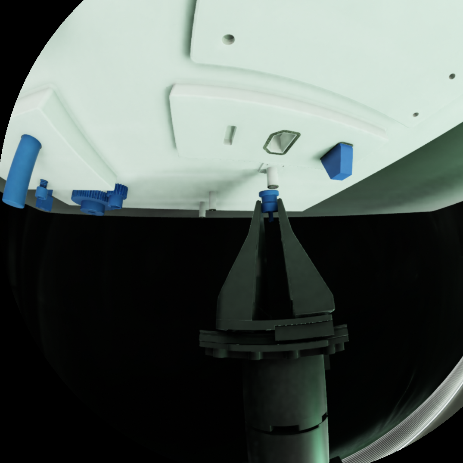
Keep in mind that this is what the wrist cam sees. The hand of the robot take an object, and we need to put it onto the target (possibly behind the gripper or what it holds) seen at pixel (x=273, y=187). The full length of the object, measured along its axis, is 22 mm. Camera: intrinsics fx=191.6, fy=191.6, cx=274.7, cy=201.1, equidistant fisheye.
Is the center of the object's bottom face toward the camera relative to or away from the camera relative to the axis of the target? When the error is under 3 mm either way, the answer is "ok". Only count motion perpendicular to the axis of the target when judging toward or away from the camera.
ok
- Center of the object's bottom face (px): x=268, y=191
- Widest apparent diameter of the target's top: 12 px
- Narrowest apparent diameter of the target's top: 4 px
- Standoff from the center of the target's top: 3.0 mm
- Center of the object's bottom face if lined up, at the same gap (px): x=273, y=191
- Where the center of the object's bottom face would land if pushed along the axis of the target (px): x=268, y=187
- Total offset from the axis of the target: 3.5 mm
